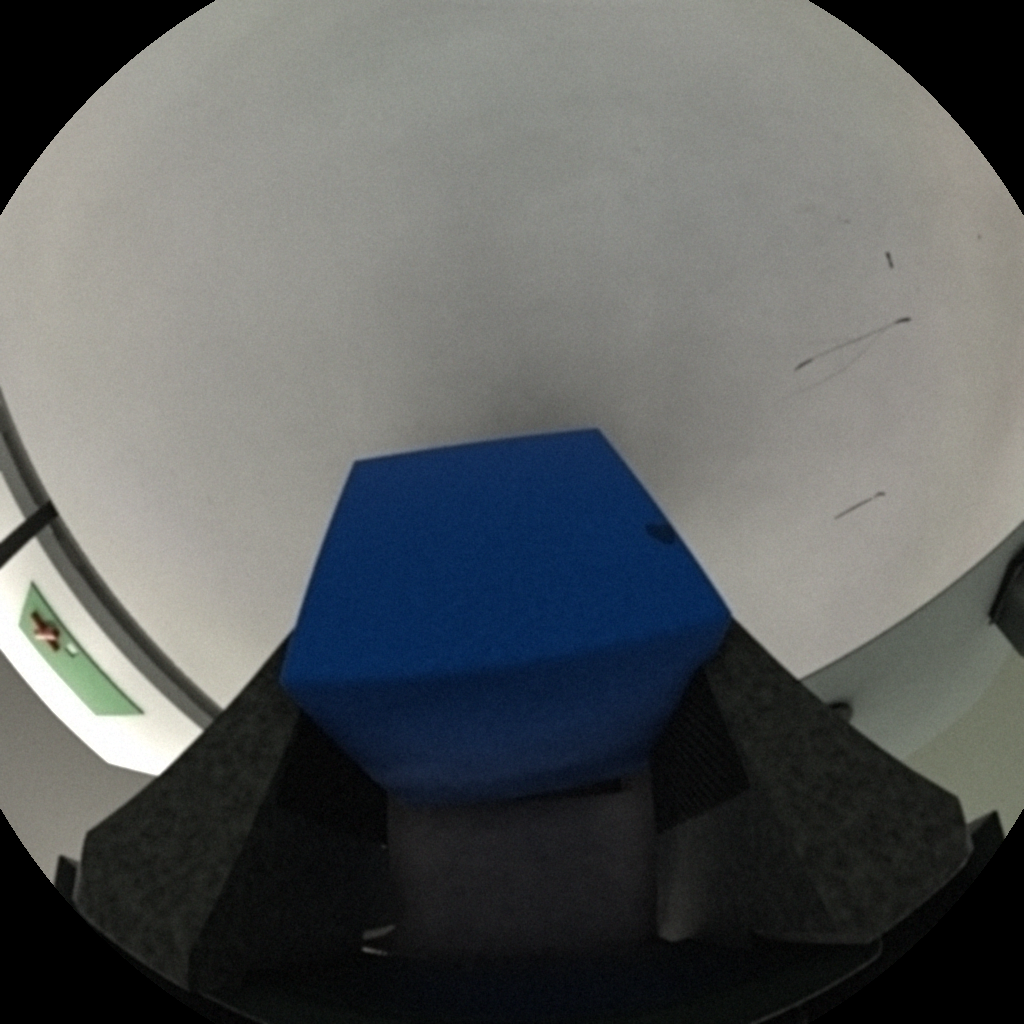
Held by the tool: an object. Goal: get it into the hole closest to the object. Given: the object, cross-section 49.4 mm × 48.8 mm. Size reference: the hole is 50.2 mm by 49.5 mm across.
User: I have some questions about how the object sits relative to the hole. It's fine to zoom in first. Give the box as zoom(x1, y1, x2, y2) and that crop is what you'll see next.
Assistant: zoom(280, 380, 800, 900)
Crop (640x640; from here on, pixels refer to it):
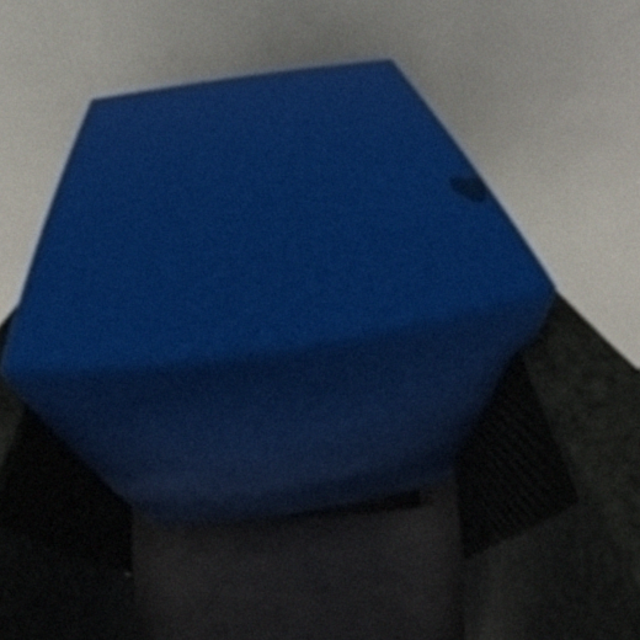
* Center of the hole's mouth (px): (300, 408)
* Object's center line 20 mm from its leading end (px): (276, 322)
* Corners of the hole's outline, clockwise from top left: (202, 326), (400, 317), (435, 505), (168, 511)
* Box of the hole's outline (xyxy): [168, 317, 435, 511]
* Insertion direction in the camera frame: [0.08, 0.87, 0.48]
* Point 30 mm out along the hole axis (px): (290, 313)
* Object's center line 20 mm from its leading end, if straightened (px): (276, 311)
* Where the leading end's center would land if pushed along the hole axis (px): (292, 429)
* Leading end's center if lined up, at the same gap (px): (295, 363)

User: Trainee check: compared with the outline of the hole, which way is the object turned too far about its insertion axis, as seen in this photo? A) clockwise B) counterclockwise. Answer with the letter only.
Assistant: B

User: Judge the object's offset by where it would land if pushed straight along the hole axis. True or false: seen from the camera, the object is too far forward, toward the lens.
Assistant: True

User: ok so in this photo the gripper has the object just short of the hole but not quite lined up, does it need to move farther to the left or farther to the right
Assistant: farther to the right

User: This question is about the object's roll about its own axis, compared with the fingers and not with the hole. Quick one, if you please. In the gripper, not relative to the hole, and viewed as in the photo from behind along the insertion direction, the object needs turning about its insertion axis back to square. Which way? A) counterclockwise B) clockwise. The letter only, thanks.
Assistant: B

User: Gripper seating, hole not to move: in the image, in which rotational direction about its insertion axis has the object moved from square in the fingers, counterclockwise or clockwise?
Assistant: Counterclockwise

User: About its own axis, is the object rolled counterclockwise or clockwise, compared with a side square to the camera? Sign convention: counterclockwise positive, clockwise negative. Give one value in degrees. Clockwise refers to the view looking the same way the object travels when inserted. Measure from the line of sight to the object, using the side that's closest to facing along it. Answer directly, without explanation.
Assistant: 0

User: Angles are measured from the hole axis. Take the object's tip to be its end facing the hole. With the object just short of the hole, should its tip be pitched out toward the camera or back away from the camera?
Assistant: Out toward the camera
